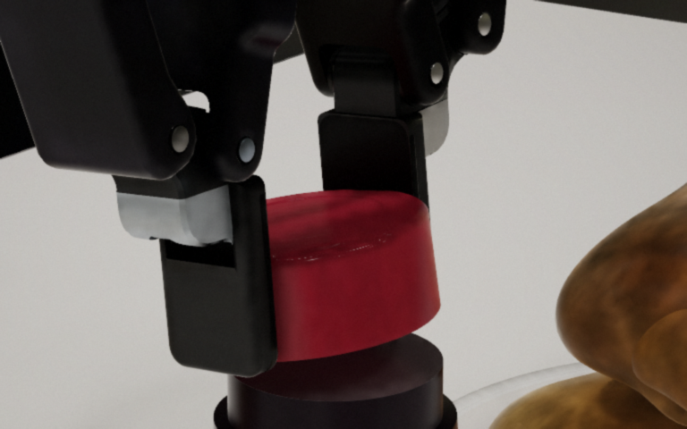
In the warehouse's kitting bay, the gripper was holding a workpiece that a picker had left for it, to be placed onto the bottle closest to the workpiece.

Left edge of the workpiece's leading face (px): (188, 338)
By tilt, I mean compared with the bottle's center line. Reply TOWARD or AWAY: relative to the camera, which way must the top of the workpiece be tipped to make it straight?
TOWARD
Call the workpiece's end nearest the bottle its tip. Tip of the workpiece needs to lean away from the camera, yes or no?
Yes
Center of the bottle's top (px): (334, 359)
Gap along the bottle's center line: 7 mm
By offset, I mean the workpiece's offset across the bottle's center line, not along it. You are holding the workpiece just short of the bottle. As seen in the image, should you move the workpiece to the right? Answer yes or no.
Yes
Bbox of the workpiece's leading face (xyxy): [188, 284, 440, 363]
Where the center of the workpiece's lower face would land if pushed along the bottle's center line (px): (314, 353)
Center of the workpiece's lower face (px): (314, 322)
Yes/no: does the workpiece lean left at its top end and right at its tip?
yes
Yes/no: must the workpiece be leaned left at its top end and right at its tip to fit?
no
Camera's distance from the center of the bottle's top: 51.6 cm
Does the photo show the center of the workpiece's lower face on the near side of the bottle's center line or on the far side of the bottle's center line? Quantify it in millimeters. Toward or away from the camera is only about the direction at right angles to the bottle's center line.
Far side, 3 mm
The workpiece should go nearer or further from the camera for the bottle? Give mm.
Nearer, 3 mm.
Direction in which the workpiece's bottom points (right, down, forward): [0.13, 0.96, 0.24]
